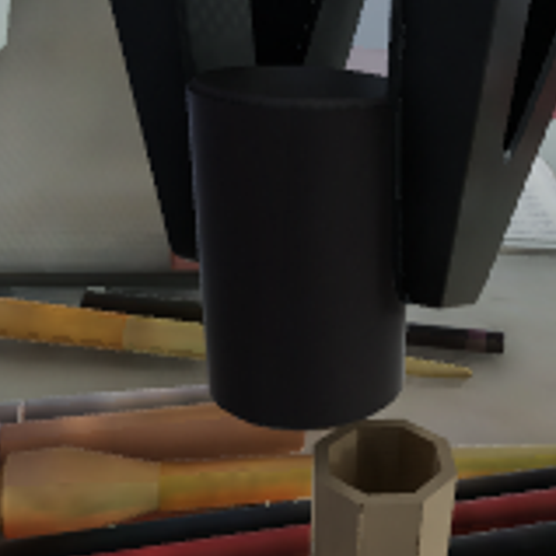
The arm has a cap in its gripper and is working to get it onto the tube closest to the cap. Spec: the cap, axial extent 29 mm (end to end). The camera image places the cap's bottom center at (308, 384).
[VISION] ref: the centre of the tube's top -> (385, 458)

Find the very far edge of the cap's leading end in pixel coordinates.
(314, 342)
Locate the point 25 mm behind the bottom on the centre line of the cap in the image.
(304, 128)
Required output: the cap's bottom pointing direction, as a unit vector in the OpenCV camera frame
[-0.07, 0.91, 0.40]
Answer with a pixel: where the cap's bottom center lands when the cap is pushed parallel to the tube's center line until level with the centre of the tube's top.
(307, 425)
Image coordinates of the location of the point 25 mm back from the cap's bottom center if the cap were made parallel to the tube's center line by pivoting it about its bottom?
(315, 132)
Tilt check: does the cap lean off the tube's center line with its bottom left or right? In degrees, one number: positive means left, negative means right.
-2
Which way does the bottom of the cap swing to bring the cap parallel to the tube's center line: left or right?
Left
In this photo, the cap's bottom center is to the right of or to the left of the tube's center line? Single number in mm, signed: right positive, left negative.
-7.8
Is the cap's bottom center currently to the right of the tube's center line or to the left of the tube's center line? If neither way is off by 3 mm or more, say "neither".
Left
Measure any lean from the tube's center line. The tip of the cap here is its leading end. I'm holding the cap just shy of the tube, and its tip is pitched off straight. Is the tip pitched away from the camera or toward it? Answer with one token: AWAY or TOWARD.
TOWARD
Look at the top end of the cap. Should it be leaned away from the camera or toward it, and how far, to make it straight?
Toward the camera, 3 degrees
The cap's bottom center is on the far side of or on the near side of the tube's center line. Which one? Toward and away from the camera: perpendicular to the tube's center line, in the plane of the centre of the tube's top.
Far side
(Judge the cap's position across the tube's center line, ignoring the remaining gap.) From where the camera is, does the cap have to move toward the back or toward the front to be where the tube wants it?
front
